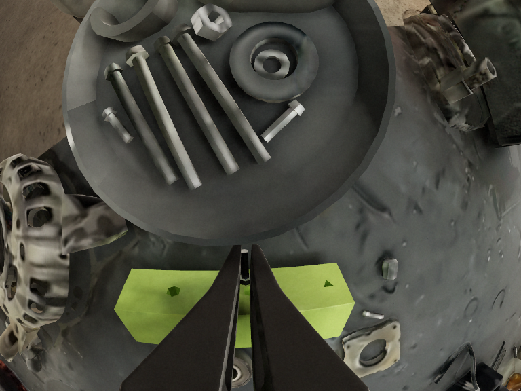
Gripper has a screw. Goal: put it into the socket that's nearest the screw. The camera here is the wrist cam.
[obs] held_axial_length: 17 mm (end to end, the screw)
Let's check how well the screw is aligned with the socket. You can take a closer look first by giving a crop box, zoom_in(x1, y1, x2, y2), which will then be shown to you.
zoom_in(200, 230, 300, 330)
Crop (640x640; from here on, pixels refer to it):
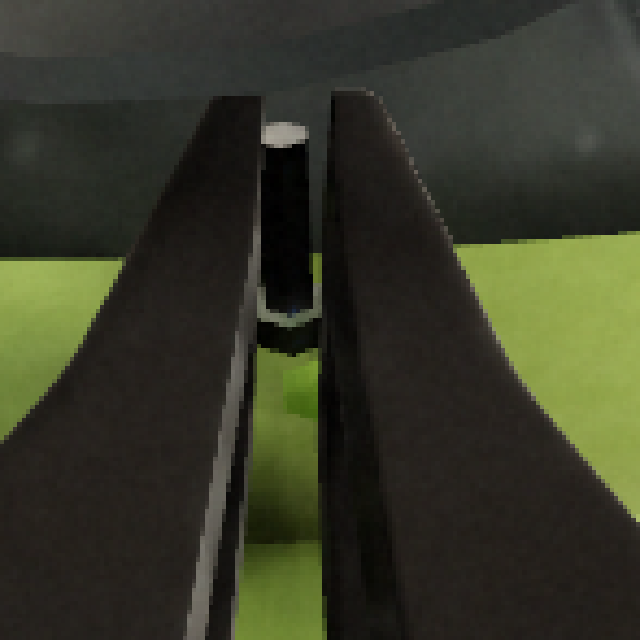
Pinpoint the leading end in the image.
(291, 335)
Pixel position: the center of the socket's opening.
(326, 391)
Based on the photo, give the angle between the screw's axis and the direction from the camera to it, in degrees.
55
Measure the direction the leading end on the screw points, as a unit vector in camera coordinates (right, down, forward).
[0.02, 0.97, 0.24]
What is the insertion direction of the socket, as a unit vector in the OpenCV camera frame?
[0.00, 0.89, 0.45]
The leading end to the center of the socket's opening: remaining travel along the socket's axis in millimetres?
9.5 mm
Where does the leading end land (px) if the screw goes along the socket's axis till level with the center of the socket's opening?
(296, 416)
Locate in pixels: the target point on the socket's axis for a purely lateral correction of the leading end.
(323, 309)
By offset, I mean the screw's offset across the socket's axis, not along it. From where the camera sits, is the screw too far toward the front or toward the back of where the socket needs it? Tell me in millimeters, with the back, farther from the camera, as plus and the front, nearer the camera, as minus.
-2.4 mm
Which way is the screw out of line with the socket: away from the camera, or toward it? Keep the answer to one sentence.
It is out of line toward the camera.
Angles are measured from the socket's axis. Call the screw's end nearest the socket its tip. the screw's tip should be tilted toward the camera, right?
no
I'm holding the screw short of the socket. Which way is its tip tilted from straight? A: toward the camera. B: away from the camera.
A
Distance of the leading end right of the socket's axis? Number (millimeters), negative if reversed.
-2.4
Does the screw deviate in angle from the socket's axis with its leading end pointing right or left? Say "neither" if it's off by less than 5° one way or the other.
neither
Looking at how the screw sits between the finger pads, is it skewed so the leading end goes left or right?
Right
